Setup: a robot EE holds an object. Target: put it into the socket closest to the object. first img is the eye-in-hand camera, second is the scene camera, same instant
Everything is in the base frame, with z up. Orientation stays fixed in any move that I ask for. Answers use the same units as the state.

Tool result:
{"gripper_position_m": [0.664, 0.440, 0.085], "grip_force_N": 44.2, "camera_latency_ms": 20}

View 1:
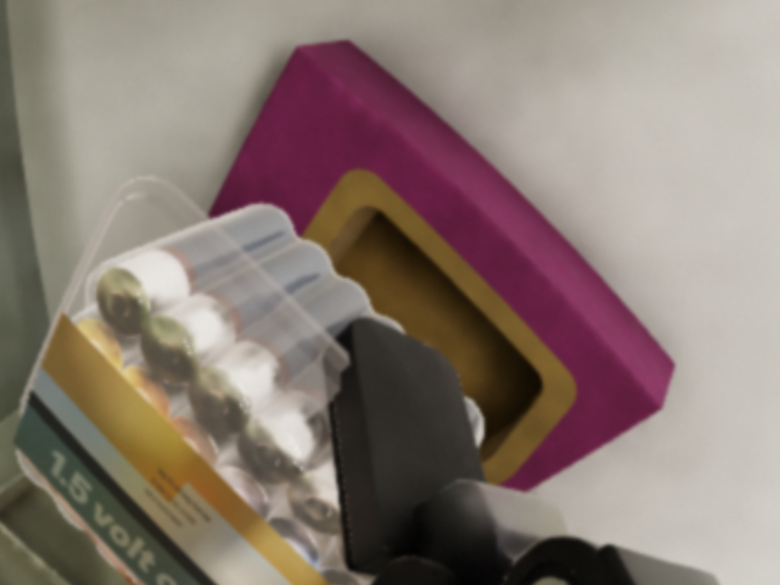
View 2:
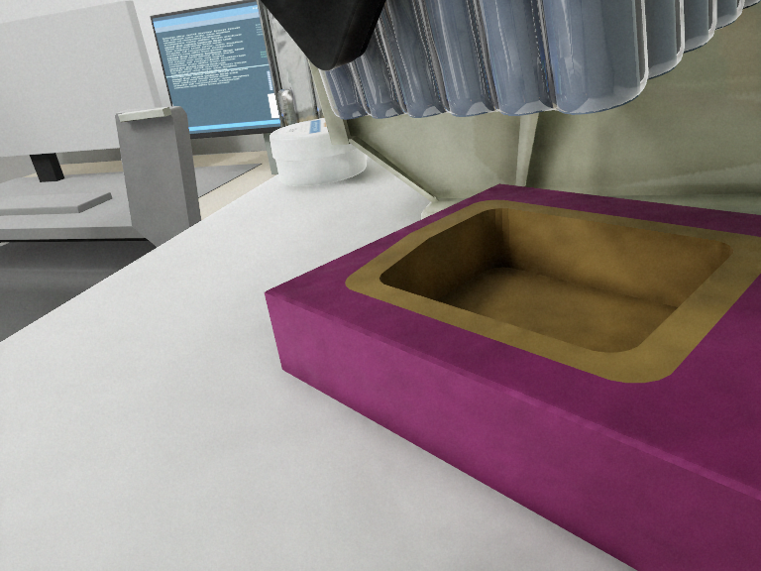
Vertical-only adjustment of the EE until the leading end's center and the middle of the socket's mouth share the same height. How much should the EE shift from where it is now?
[0.000, 0.000, -0.047]
